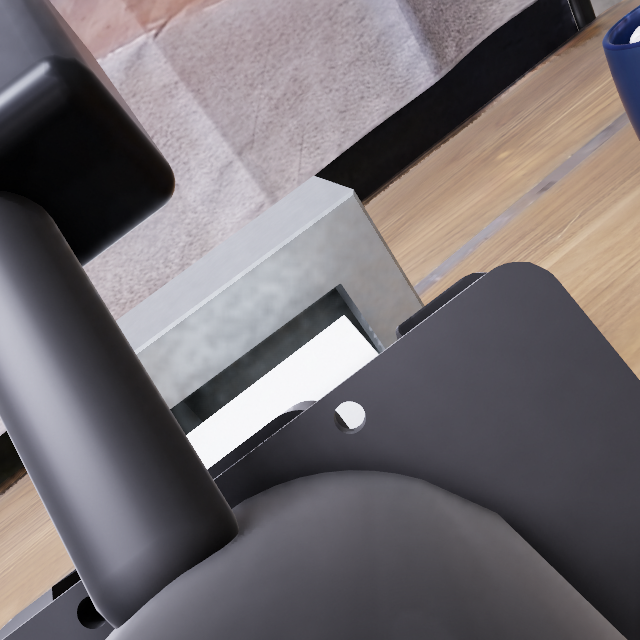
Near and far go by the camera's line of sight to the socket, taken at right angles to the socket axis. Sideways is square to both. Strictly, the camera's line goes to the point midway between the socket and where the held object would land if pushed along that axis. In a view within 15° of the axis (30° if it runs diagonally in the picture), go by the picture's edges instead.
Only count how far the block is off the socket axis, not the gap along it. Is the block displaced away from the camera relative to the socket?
Yes
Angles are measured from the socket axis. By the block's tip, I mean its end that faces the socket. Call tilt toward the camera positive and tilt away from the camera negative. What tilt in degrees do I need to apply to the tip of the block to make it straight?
-6°
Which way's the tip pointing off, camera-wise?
Toward the camera.
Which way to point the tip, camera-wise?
Away from the camera.
